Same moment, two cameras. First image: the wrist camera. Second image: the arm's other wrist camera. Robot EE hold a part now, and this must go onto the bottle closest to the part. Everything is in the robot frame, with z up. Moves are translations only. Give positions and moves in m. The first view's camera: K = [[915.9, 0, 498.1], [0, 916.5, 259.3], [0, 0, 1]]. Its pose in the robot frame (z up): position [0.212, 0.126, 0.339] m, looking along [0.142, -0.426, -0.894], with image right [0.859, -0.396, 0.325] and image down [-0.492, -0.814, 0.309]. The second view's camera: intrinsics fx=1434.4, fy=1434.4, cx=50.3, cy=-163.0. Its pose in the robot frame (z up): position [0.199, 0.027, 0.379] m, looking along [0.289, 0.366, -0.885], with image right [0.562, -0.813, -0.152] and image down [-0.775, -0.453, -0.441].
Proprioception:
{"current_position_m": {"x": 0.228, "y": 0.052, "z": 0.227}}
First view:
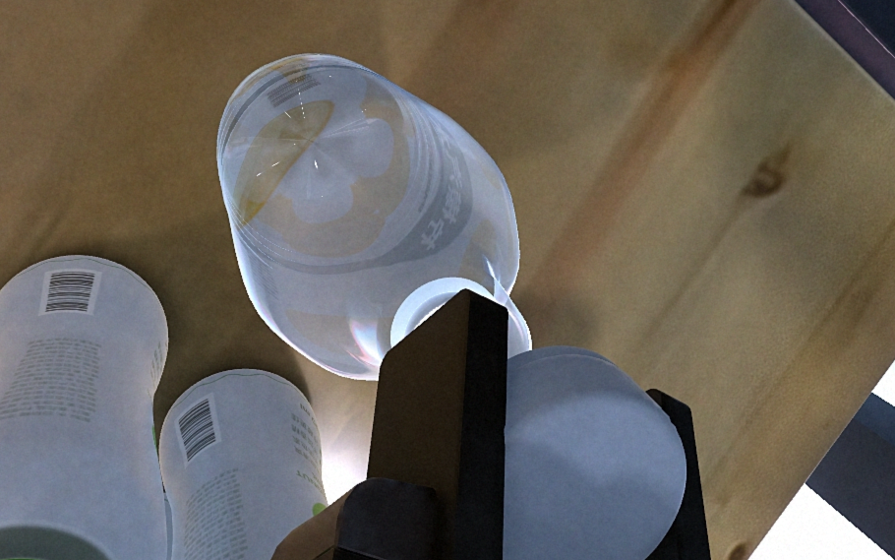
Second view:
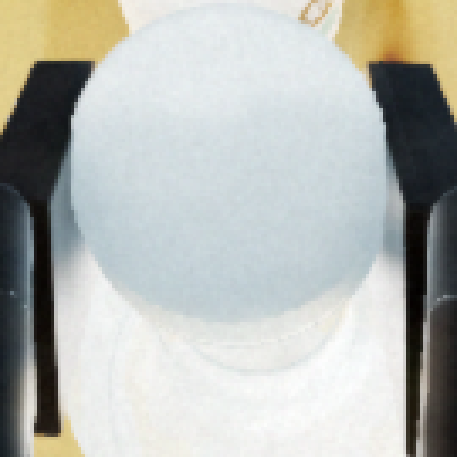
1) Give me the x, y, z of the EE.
{"x": 0.228, "y": 0.052, "z": 0.227}

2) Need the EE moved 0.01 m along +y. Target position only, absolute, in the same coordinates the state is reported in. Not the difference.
{"x": 0.228, "y": 0.062, "z": 0.227}
